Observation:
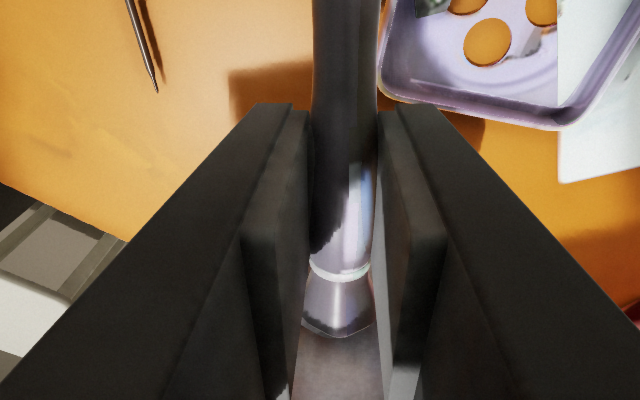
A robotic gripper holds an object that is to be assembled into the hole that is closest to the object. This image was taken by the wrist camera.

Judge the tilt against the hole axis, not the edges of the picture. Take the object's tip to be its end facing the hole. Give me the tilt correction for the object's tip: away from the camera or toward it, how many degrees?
Away from the camera, 3.7°

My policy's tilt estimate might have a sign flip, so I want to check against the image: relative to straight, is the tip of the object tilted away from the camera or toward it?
The tip is tilted toward the camera.

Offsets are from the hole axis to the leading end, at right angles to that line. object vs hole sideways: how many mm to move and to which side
2 mm, left

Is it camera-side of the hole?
Yes.
